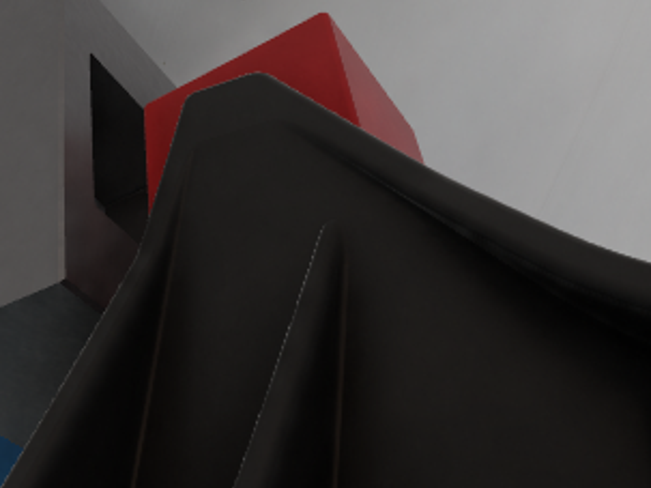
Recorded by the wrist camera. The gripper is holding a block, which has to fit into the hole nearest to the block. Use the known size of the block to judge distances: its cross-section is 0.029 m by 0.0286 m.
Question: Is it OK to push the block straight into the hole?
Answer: No. Shift the block 9.9 mm up in the image and 2.0 mm away from the camera. Then push it straight in.
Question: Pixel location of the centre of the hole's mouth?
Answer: [151, 181]
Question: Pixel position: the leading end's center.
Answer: [203, 233]
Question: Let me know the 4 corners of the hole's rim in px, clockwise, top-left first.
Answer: [89, 51], [194, 162], [215, 311], [94, 205]
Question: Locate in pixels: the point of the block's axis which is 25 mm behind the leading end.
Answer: [362, 156]
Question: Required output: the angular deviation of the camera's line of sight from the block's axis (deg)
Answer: 68°
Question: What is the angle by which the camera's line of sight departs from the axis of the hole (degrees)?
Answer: 68°
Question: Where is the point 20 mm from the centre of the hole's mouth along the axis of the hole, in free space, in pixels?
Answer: [273, 121]
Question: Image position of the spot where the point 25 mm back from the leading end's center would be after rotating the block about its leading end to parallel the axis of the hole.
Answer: [363, 157]
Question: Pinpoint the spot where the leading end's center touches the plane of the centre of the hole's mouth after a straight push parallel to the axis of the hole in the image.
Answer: [176, 245]
